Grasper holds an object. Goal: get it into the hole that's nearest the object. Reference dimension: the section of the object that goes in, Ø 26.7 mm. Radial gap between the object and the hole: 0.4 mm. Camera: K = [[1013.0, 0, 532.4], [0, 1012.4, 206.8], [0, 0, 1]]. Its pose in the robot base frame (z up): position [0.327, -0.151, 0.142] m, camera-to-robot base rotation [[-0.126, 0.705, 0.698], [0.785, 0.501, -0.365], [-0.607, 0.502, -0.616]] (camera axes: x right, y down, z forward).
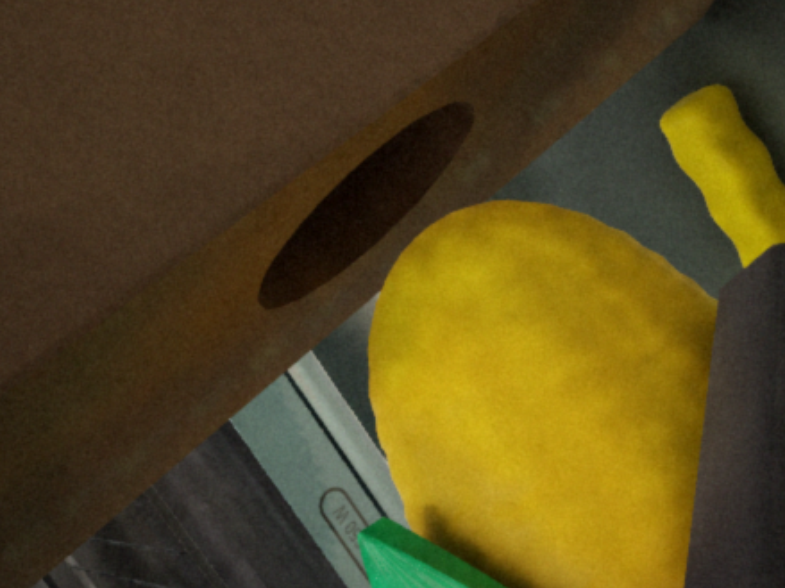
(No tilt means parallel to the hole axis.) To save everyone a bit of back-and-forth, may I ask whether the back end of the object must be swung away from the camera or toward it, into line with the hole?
Away
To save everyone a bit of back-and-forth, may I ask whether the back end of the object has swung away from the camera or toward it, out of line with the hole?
Toward
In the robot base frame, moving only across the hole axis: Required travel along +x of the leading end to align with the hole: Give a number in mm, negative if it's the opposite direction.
+3
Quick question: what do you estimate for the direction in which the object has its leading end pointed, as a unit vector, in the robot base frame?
[-0.24, -0.95, -0.21]
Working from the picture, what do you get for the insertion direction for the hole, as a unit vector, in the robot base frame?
[-0.31, -0.95, 0.00]
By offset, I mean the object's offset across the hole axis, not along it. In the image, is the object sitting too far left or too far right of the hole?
Right
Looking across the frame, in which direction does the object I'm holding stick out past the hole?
To the right.
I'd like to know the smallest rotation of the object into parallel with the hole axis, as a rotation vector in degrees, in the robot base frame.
[-11, 4, -4]
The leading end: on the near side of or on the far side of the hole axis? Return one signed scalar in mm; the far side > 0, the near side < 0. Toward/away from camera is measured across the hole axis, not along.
-3
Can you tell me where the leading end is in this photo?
[433, 232]
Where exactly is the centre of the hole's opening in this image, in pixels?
[371, 206]
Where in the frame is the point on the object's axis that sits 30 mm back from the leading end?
[633, 506]
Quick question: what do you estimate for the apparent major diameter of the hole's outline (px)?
290 px
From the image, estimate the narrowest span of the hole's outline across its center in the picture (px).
70 px
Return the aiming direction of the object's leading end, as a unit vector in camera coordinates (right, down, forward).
[-0.59, -0.75, 0.30]
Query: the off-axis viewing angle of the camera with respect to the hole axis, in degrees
76°
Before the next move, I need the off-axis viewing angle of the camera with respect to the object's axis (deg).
70°
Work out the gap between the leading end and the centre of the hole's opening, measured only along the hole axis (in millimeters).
6 mm
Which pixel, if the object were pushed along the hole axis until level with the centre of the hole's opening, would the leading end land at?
[385, 184]
